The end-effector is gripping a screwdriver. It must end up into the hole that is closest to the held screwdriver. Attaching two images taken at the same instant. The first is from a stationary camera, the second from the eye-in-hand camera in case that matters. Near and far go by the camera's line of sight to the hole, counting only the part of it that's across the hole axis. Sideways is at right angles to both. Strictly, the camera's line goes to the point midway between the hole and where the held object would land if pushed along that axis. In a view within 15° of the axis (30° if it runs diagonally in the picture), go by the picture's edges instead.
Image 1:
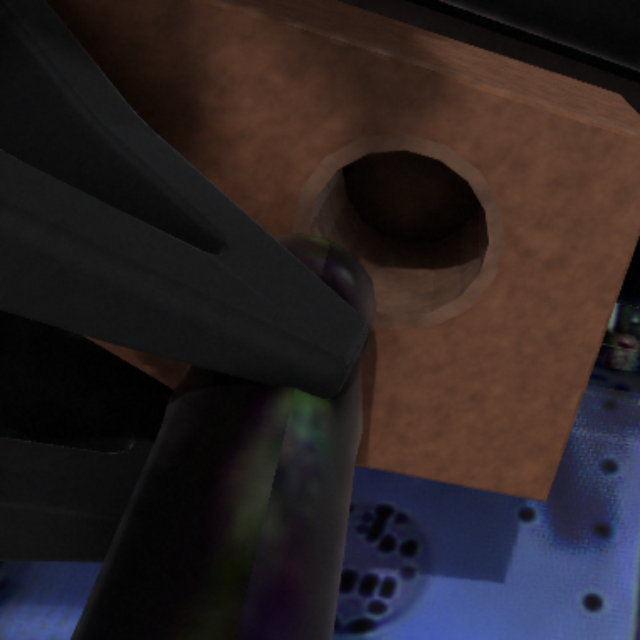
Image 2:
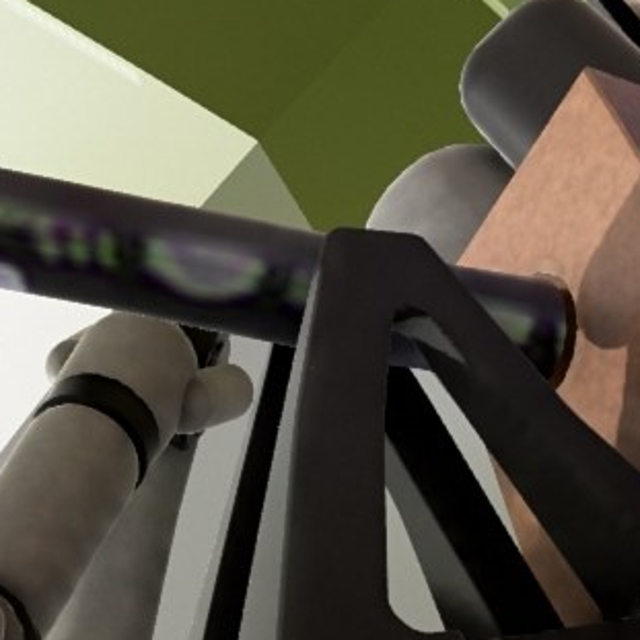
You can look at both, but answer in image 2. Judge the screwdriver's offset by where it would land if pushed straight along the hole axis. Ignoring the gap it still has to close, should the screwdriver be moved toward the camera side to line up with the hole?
No
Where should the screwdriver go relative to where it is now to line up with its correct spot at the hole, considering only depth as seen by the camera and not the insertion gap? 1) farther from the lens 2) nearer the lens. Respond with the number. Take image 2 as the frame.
1
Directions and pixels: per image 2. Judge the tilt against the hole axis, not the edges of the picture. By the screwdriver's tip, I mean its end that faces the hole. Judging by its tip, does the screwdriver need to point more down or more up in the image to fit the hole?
up
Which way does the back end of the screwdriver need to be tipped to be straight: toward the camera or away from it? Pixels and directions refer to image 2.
The back end needs to be tipped toward the camera.
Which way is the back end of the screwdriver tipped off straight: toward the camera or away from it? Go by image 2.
The back end is tipped away from the camera.
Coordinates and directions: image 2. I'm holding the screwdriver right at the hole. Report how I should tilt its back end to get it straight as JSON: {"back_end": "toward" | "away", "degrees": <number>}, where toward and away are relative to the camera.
{"back_end": "toward", "degrees": 3.5}
